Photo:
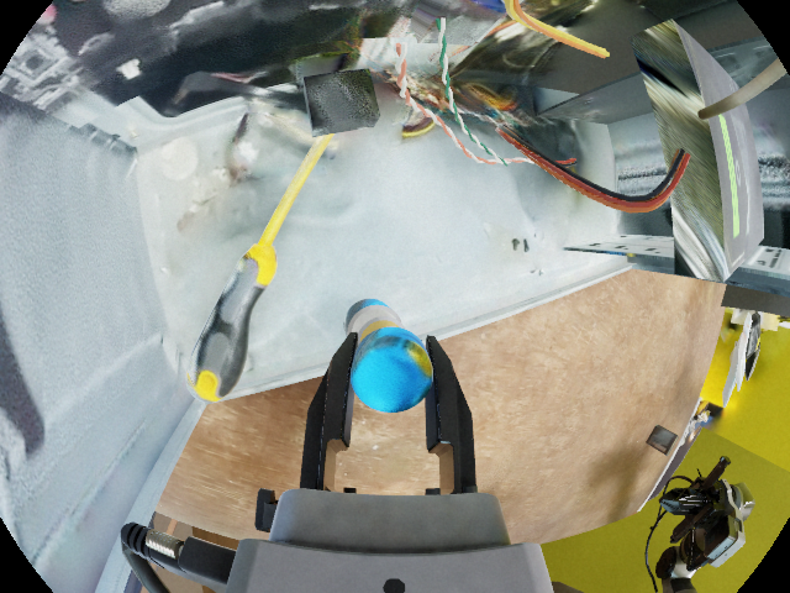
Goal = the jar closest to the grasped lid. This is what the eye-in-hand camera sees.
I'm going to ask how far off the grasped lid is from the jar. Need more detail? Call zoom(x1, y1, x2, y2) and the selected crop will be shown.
zoom(330, 280, 460, 410)
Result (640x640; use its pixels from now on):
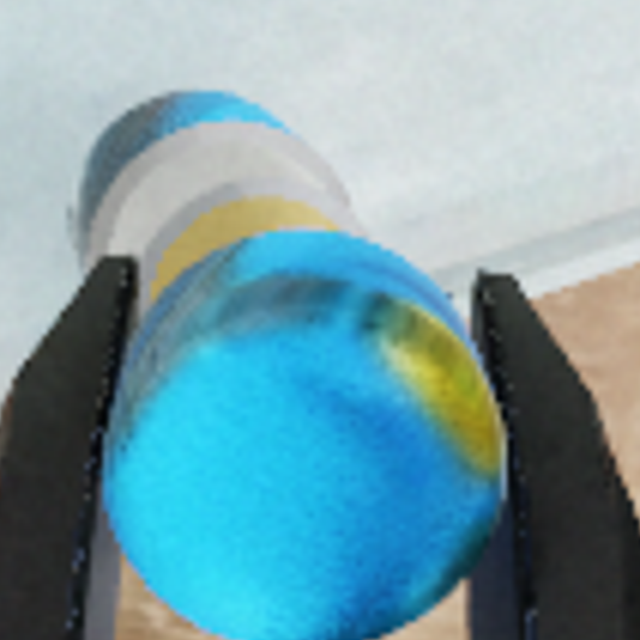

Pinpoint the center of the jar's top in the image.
x=259, y=304

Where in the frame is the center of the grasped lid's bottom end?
x=301, y=401

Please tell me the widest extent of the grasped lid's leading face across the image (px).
362 px

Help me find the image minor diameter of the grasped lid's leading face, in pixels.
334 px

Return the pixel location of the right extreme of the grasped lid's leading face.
x=482, y=398

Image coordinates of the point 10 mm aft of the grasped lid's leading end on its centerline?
x=303, y=445

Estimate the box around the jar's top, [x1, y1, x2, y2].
[130, 177, 383, 425]

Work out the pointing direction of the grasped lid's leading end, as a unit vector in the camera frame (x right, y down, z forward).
[-0.03, -0.17, 0.98]

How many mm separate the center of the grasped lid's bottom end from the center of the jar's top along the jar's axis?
19.7 mm

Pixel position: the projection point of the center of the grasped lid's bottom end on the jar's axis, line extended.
x=307, y=371

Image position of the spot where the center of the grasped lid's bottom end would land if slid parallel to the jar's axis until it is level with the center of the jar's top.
x=254, y=332

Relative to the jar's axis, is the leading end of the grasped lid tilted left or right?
Right

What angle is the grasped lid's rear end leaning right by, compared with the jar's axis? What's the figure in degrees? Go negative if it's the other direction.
-13.5

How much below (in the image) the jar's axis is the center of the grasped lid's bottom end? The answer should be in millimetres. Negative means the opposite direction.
2.9
